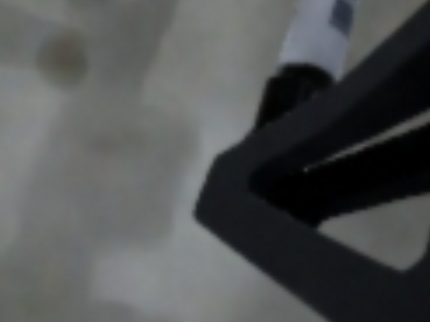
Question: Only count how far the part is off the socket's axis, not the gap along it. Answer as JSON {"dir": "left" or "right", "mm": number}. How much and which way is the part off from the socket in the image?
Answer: {"dir": "left", "mm": 2.6}

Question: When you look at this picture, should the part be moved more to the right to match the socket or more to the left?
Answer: right
